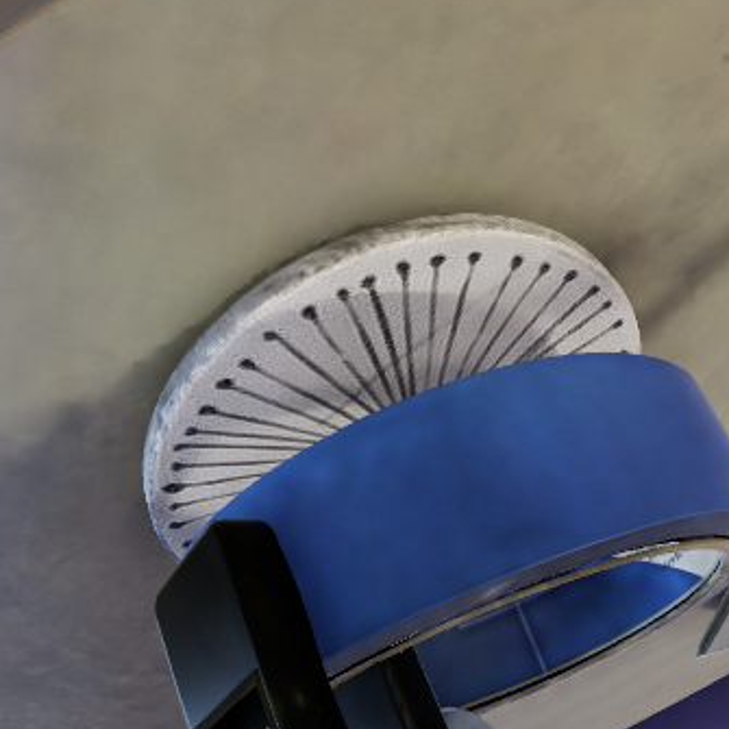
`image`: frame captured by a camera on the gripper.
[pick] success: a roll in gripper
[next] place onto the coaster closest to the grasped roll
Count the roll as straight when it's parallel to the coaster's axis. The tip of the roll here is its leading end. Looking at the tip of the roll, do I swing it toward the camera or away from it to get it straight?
Away
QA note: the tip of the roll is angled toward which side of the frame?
Right
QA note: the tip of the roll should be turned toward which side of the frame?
Left
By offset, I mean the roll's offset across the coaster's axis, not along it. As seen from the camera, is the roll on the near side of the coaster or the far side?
near
